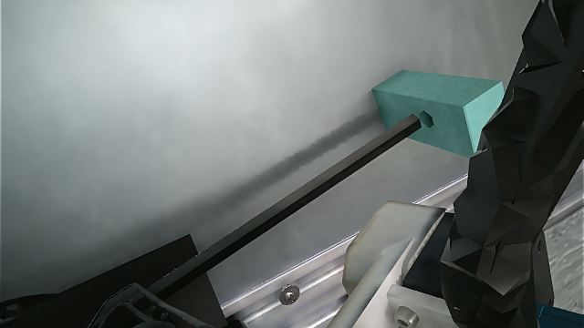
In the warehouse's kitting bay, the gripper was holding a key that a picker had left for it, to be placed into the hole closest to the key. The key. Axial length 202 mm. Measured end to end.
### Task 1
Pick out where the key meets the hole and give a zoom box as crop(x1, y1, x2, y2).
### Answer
crop(360, 80, 460, 180)
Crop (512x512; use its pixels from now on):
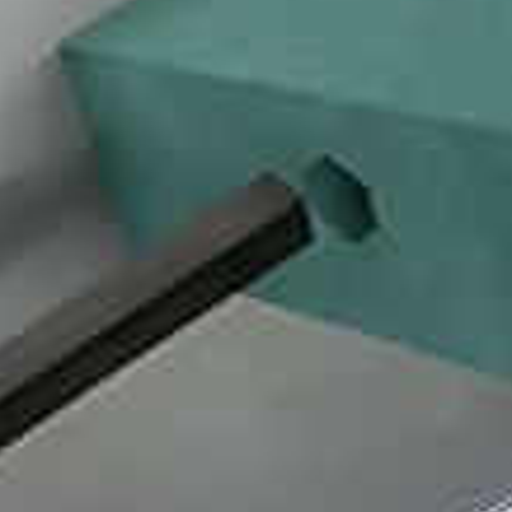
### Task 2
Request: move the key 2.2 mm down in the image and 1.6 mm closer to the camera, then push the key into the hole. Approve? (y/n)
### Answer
Yes. It's already straight, so go ahead.
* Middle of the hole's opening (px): (340,200)
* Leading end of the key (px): (281,211)
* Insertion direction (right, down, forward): [0.82, -0.52, 0.24]
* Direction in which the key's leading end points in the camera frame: [0.82, -0.52, 0.25]
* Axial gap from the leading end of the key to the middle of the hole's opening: 4.8 mm
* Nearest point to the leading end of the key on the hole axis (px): (301,225)
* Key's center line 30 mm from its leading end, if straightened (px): (31,373)
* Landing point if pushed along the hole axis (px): (319,186)
